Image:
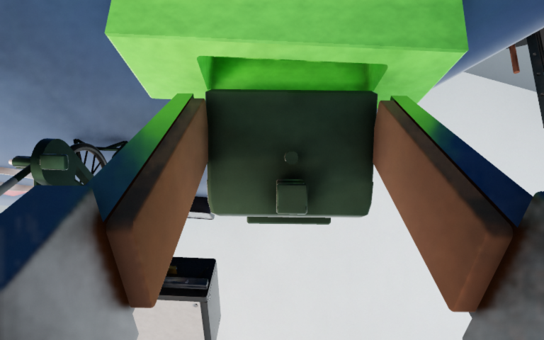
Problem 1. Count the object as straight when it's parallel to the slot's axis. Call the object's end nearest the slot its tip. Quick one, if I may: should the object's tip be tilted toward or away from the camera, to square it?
Away
